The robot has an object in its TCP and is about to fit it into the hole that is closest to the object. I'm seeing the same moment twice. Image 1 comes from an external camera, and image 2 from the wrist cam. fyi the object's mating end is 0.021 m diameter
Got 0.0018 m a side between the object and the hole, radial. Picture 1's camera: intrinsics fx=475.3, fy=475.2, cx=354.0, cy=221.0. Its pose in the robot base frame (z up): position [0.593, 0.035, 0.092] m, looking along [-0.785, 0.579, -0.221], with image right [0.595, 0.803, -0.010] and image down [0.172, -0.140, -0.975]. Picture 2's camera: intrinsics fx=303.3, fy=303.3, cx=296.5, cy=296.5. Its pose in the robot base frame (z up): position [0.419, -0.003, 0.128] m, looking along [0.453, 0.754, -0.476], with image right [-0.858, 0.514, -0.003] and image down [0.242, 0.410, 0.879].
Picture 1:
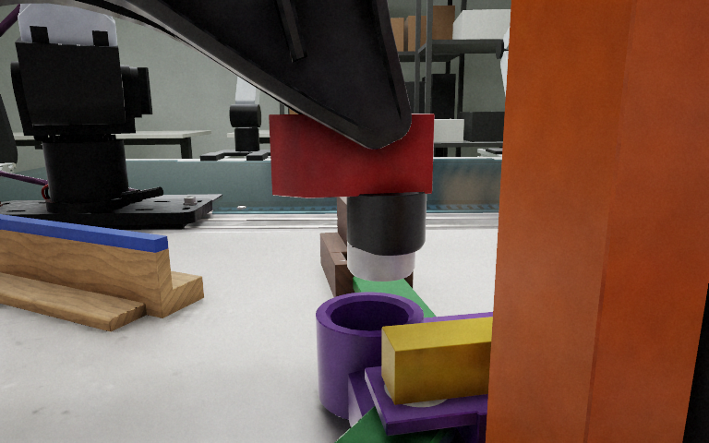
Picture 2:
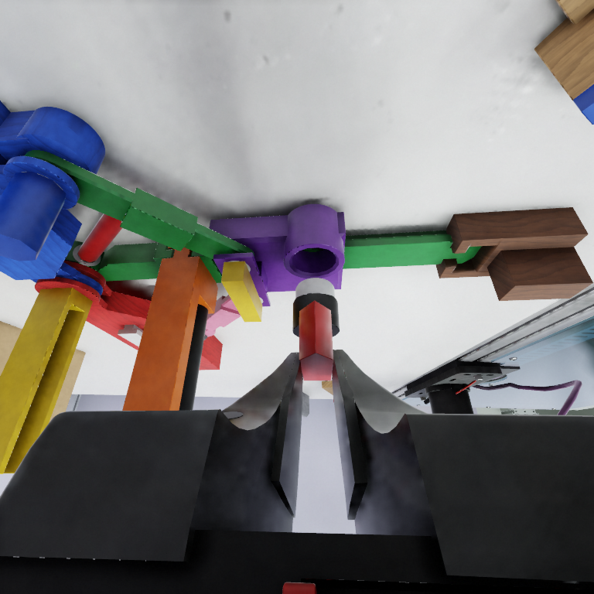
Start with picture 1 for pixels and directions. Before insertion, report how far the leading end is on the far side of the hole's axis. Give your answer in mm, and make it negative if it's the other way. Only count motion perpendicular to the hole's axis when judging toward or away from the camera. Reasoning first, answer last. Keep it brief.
Picture 1: leading end at (381, 271), hole at (369, 311)
Picture 2: leading end at (314, 286), hole at (314, 263)
Let g be the gap along the axis, d the offset away from picture 1's camera, and s the offset to the right in picture 1
s ≈ 3.6 mm
In picture 1 it looks 12.2 mm out along the axis: 0.92 g + 0.4 d - 0.01 s = 12.2
In picture 2 it looks 0.1 mm across the axis (right is positive): 0.98 d - 0.21 s = 0.1
Solving: g = 12.9 mm, d = 0.9 mm
Final answer: 0.9
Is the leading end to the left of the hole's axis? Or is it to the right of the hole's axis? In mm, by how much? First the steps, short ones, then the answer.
Leading end at (381, 271), hole at (369, 311)
Gap along the axis ≈ 13.0 mm
Pushed straight in, it lands at (380, 310)
Its miss has a component of 11.2 px right
Scale that way ≈ 3.16 px/mm
Offset = 11.2 / 3.16 = 3.5 mm
Final answer: right, 3.5 mm
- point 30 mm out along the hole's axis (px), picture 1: (369, 218)
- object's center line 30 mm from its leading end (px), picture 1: (381, 175)
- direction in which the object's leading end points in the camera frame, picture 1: [0.01, 0.97, 0.23]
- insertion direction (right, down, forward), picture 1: [0.01, 0.98, 0.22]
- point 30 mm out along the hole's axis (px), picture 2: (315, 311)
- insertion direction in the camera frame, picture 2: [0.00, -0.88, 0.48]
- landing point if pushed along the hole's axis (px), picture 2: (314, 266)
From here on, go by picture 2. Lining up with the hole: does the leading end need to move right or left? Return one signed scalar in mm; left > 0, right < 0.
0.1
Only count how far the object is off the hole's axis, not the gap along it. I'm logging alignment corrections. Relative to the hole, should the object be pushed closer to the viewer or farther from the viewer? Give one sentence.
It should be pushed closer to the viewer.
